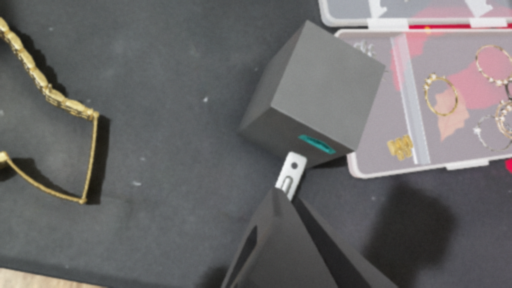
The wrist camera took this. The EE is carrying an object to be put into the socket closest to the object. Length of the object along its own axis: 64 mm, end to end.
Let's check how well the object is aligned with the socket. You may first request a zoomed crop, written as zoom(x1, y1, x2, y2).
zoom(270, 100, 370, 200)
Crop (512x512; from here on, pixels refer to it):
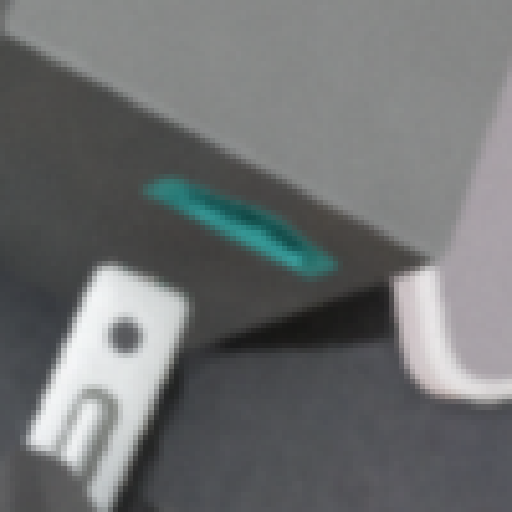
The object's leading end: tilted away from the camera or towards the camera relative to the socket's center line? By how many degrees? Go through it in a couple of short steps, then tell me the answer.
If it were straight, the object would be seen about 71° from end-on
It's seen about 79° from end-on
Its rear end leans 79 - 71 = 8° away from the camera, so its leading end points towards the camera
=> Towards, 8 deg
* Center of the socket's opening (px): x=248, y=225
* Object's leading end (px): x=147, y=278
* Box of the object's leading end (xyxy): [97, 255, 198, 300]
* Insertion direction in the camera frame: [0.38, -0.87, 0.31]
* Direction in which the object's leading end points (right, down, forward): [0.38, -0.91, 0.18]
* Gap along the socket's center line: 6.0 mm
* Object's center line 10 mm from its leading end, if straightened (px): x=93, y=417
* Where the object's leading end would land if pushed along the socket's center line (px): x=178, y=197
